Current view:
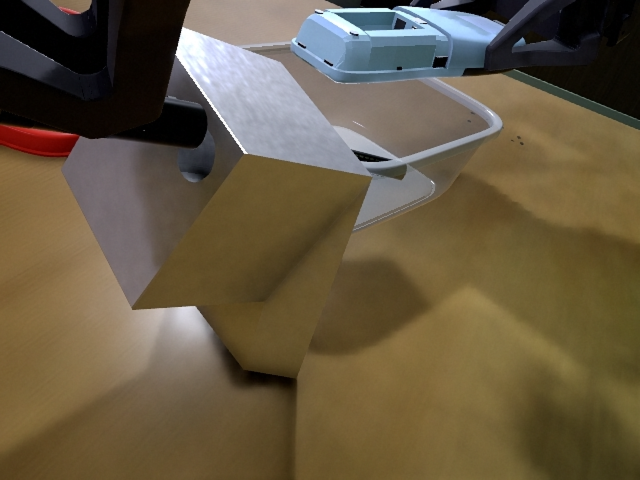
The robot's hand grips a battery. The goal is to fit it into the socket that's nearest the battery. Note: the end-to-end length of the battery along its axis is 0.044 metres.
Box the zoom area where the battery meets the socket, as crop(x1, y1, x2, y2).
crop(110, 50, 270, 210)
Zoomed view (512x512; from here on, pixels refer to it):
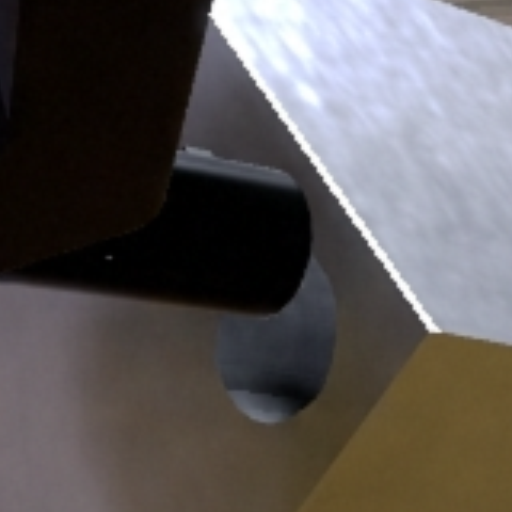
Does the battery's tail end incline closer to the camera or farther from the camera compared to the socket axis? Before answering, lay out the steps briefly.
If it were straight, the battery would be seen about 49° from end-on
It's seen about 56° from end-on
Its tail end leans 56 - 49 = 7° farther from the camera, so its leading end points closer to the camera
=> Farther
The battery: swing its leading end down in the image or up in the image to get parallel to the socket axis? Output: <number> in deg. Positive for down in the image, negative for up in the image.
+2
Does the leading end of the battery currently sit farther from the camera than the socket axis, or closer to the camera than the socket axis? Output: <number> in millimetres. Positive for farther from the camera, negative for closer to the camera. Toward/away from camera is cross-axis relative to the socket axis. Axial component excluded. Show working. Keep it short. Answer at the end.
Leading end at (287, 247), socket at (274, 333)
Gap along the axis ≈ 4.3 mm
Pushed straight in, it lands at (334, 257)
Its miss has a component of 46.0 px closer to the camera
Scale that way ≈ 9.31 px/mm
Offset = 46.0 / 9.31 = 4.9 mm
=> -4.9
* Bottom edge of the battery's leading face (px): (278, 318)
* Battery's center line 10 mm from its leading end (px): (162, 227)
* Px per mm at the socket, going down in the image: 13.8
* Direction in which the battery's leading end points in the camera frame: [0.71, 0.01, 0.71]
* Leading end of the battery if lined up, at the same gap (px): (228, 325)
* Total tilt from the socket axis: 7 degrees
